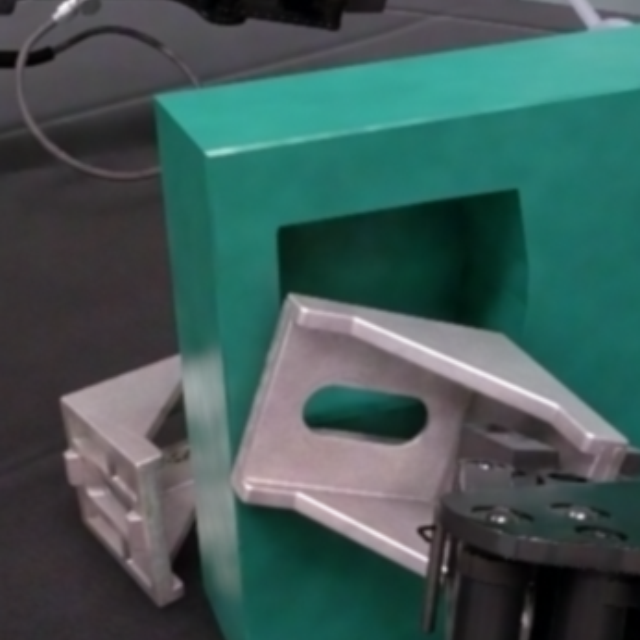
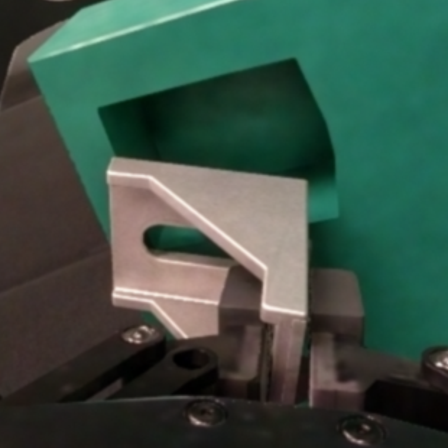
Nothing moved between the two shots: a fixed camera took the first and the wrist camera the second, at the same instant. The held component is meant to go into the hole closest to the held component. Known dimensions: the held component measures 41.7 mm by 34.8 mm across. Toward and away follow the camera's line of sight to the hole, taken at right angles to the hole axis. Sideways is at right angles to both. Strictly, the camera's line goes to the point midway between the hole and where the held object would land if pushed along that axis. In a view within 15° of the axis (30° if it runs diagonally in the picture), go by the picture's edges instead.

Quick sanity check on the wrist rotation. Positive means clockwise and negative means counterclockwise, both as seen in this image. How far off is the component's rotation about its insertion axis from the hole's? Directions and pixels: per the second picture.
20°
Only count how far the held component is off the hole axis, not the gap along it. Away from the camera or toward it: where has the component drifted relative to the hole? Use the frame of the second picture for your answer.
Away from it
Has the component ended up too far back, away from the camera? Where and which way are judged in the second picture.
Yes
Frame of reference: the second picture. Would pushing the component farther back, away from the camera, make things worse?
Yes
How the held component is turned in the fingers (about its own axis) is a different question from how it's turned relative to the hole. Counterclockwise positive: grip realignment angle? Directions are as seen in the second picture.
+5°
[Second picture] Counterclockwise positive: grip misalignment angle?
-5°
